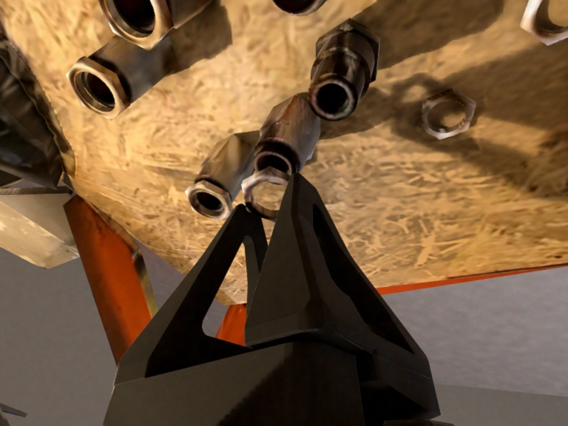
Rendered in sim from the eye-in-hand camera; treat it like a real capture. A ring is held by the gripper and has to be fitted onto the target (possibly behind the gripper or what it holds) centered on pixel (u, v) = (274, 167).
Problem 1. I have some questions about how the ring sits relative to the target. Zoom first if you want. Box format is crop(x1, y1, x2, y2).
crop(220, 140, 350, 270)
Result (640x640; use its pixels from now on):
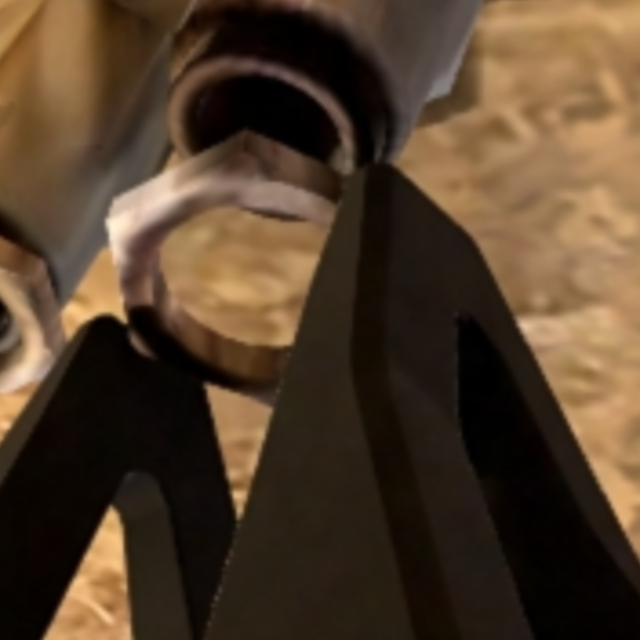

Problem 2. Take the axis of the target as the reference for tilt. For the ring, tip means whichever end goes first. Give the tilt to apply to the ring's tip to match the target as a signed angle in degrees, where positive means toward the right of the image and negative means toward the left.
+7°

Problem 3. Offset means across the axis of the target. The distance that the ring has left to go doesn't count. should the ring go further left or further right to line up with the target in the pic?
further left

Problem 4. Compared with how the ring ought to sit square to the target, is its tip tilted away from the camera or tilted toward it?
Away from the camera

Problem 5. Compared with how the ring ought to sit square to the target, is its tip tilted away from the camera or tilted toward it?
Away from the camera

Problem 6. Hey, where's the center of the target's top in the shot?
[269, 137]

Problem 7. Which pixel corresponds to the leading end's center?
[264, 266]

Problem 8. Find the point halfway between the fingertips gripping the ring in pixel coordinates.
[271, 279]

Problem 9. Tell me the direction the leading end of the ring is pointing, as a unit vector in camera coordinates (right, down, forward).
[0.11, -0.67, 0.74]

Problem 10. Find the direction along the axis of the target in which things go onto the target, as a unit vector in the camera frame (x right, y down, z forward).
[0.28, -0.71, 0.65]

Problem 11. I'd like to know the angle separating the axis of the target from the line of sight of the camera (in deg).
43 degrees

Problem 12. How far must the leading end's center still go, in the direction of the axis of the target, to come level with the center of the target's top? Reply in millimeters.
16.5 mm

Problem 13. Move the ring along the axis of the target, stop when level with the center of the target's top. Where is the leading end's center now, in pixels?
[316, 150]
